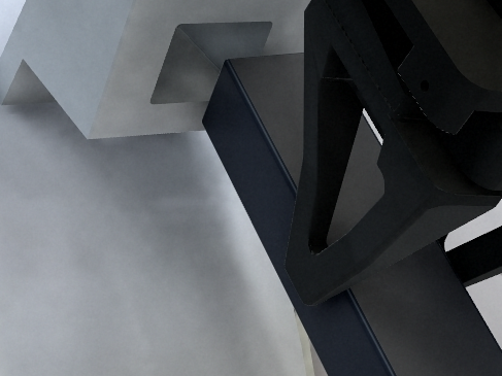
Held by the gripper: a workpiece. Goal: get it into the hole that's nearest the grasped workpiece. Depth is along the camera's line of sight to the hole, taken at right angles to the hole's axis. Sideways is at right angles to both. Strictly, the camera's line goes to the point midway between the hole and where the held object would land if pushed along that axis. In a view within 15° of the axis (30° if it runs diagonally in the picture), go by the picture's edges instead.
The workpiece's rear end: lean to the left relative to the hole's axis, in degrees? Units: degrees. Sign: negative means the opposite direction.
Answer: 12
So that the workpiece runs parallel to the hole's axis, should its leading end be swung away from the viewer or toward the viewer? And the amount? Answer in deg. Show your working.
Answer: If it were straight, the workpiece would be seen about 51° from end-on
It's seen about 53° from end-on
Its rear end leans 53 - 51 = 2° away from the viewer, so its leading end points toward the viewer
Final answer: Away, 2°
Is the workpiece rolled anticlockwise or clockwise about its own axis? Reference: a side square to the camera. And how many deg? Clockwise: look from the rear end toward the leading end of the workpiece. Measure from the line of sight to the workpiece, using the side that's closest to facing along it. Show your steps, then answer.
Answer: Across its leading end, its midline runs from [210, 89] to [313, 80]
Square to the camera, that would run from [211, 112] to [314, 57]
So it's rolled about 36° clockwise
Final answer: Clockwise, 36°
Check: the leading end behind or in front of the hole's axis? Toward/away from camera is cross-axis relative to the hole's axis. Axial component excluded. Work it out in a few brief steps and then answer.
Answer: Leading end at [262, 84], hole at [211, 62]
Gap along the axis ≈ 6.2 mm
Pushed straight in, it lands at [251, 73]
Its miss has a component of 35.2 px away from the viewer
Scale that way ≈ 2.19 px/mm
Offset = 35.2 / 2.19 = 16.1 mm
Final answer: Behind
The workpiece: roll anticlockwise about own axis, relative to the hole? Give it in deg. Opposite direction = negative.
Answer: 9
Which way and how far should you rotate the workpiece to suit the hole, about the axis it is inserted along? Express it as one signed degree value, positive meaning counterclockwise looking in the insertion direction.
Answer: -9°
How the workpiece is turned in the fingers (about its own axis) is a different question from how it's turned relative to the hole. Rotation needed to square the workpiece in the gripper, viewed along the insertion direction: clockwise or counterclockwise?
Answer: Clockwise
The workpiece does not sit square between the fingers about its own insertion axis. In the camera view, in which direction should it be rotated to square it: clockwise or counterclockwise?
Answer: Clockwise
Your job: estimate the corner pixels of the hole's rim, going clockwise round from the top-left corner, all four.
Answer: [177, 23], [274, 21], [243, 98], [148, 104]
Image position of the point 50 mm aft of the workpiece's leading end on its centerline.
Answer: [331, 211]
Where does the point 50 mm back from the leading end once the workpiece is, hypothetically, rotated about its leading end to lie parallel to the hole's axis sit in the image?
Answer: [360, 186]
